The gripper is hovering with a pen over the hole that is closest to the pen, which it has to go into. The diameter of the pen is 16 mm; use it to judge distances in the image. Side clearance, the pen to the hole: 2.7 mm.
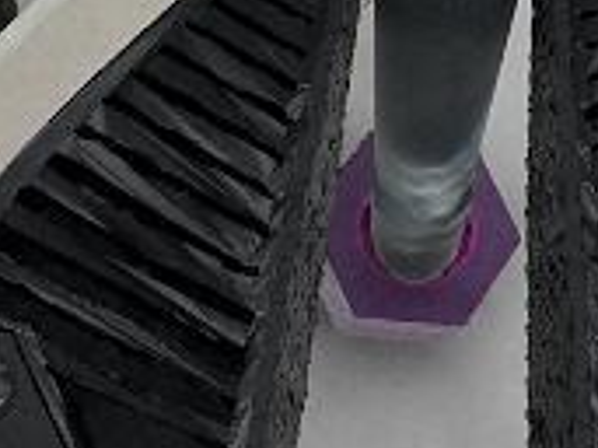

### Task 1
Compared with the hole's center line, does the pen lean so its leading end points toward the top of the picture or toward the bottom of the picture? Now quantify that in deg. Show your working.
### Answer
Leading end at (415, 247)
50 mm back along its center line: (425, 159)
If it were straight, that would be at (473, 178)
The difference has a component of 16.6 px toward the top of the picture
At about 6.68 px/mm, that's 16.6 / 6.68 = 2.5 mm
Its back end leans asin(2.5 / 50) = 3° that way, so its leading end points toward the bottom of the picture
Final answer: down, 3 degrees
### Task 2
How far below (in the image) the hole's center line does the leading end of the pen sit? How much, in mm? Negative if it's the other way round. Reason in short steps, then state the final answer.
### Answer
Leading end at (415, 247), hole at (416, 227)
Gap along the axis ≈ 1.2 mm
Pushed straight in, it lands at (414, 248)
Its miss has a component of 21.3 px toward the bottom of the picture
Scale that way ≈ 5.22 px/mm
Offset = 21.3 / 5.22 = 4.1 mm
Final answer: 4.1
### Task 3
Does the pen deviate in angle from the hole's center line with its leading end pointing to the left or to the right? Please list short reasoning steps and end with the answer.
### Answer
Leading end at (415, 247)
50 mm back along its center line: (425, 159)
If it were straight, that would be at (473, 178)
The difference has a component of 47.6 px to the left
At about 6.81 px/mm, that's 47.6 / 6.81 = 7.0 mm
Its back end leans asin(7.0 / 50) = 8° that way, so its leading end points to the right
Final answer: right
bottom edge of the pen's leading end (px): (414, 285)
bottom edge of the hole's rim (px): (415, 283)
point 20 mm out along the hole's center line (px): (436, 202)
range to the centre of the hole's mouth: 21.5 cm
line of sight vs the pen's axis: 15 degrees
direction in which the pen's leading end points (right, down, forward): [-0.14, 0.34, 0.93]
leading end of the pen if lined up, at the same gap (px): (417, 225)
